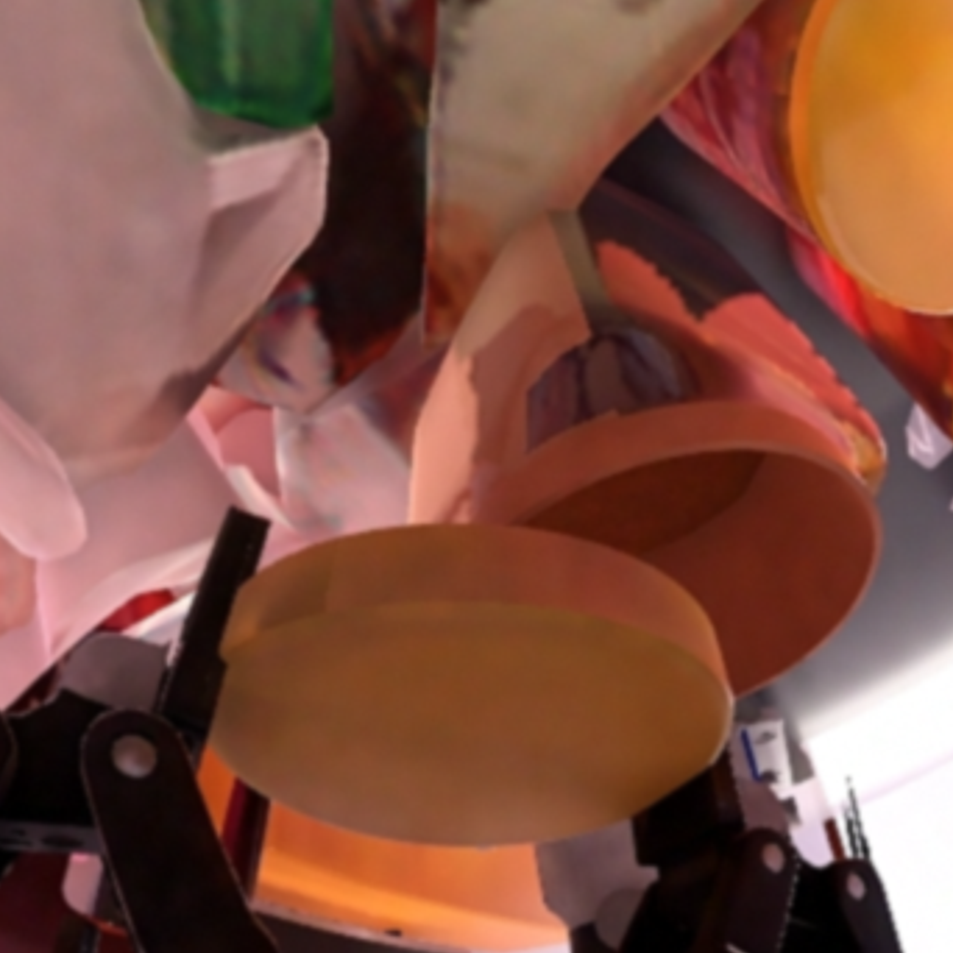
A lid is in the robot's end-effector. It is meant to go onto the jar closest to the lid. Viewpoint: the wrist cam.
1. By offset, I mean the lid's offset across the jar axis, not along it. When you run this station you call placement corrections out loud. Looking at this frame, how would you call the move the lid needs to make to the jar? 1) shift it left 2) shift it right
2
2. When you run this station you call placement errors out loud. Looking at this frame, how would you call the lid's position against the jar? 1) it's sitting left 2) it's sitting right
1
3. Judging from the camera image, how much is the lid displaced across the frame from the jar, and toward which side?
35.4 mm toward the left
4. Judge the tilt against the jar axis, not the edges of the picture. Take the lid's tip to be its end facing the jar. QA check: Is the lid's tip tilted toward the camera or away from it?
The tip is tilted 2° away from the camera.
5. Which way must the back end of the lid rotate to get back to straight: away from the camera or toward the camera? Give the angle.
Away from the camera, 2°
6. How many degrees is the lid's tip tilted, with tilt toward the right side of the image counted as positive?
2°
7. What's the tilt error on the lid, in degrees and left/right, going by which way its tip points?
2° right
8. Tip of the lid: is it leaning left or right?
Right.
